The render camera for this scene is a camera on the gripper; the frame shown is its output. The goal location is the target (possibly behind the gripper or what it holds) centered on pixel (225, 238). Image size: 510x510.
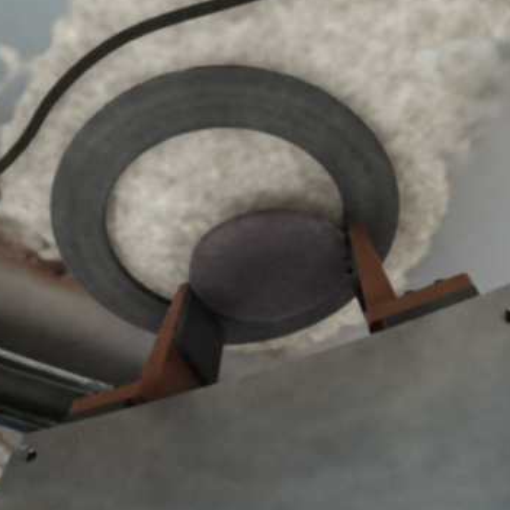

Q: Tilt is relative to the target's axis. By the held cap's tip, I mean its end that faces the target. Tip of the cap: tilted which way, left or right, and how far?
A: 2° to the left
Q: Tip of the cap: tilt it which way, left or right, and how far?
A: 2° to the right
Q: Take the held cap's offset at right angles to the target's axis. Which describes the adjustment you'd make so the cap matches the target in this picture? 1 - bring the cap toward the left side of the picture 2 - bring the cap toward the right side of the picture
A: 1
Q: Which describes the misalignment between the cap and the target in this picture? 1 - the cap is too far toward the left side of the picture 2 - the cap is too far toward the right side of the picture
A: 2
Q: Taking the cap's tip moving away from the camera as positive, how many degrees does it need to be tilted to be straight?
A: 6°
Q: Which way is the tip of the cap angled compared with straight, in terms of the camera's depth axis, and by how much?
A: Toward the camera, 6°
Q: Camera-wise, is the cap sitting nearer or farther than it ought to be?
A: farther
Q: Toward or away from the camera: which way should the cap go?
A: Toward the camera
